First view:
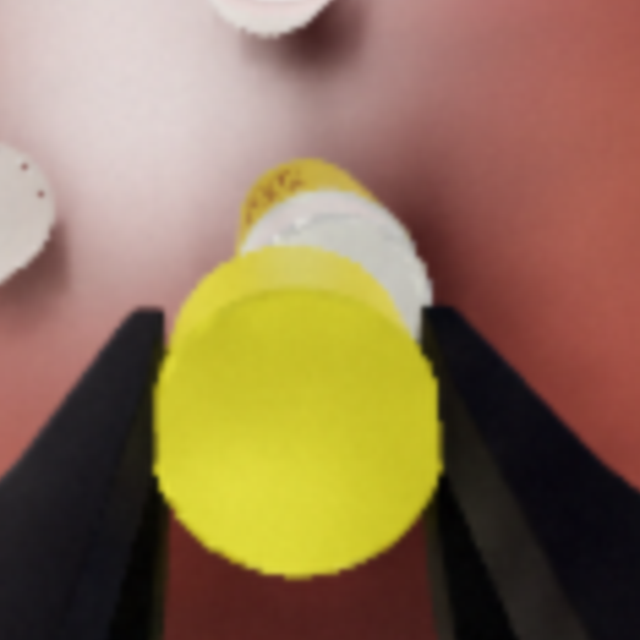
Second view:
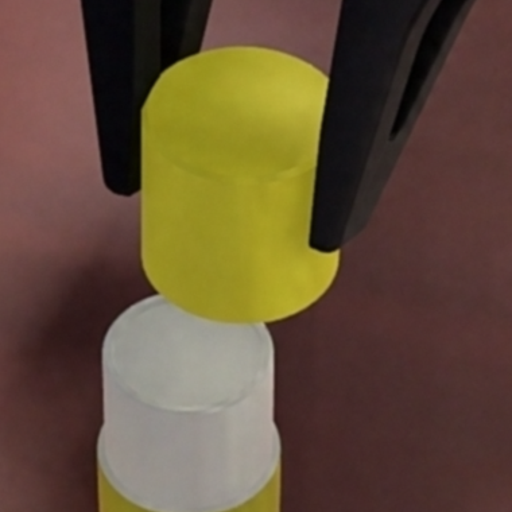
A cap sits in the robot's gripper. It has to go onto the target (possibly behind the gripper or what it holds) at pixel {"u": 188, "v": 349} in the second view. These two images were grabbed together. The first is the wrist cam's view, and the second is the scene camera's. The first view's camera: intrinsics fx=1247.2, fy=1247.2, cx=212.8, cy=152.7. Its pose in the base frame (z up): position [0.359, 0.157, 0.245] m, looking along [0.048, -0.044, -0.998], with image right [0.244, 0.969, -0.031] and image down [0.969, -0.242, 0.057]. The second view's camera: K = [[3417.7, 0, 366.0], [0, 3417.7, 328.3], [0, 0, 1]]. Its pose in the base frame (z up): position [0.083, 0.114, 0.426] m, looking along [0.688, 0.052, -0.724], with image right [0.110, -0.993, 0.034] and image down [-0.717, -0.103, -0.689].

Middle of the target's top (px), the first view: (337, 307)
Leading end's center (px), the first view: (289, 363)
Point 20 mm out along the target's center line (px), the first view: (351, 343)
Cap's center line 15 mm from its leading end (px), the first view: (293, 402)
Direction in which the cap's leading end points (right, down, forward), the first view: [0.04, -0.08, 1.00]
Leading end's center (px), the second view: (240, 255)
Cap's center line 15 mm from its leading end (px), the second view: (242, 169)
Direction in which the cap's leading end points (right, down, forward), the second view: [-0.05, 0.70, 0.71]
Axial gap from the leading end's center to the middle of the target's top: 17.5 mm
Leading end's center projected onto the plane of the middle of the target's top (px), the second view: (239, 349)
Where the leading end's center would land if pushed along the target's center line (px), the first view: (285, 329)
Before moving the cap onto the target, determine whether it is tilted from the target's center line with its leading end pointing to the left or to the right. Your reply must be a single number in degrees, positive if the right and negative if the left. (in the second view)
-1
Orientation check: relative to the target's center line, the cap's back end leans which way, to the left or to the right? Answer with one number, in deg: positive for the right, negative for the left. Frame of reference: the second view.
+1
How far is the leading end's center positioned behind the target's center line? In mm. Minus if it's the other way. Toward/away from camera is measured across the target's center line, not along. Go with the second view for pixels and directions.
+0.1
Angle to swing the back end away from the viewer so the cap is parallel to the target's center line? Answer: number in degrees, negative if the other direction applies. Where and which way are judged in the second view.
-1
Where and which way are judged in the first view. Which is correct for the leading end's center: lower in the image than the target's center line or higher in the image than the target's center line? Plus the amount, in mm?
2.6 mm lower
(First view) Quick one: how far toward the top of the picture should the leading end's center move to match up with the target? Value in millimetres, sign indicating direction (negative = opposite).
+2.6
